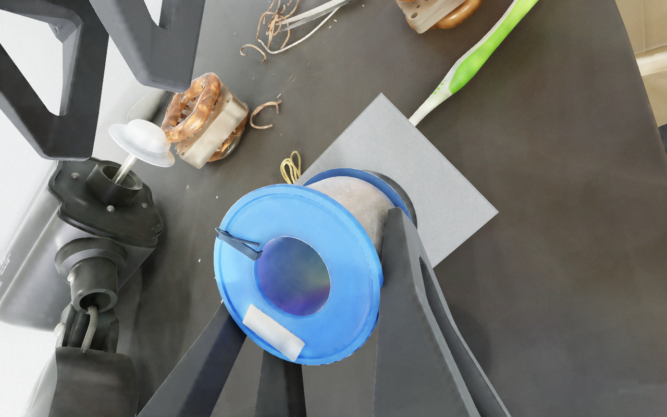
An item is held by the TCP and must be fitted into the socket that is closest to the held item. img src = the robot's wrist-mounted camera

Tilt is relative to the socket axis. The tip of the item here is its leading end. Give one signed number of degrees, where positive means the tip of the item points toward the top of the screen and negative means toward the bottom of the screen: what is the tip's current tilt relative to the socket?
7

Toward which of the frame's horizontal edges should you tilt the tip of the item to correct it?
Toward the bottom edge

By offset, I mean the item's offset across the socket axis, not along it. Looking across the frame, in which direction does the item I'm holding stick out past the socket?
To the right.

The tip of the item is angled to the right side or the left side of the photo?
It is angled to the right side.

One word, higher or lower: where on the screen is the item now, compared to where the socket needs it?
higher
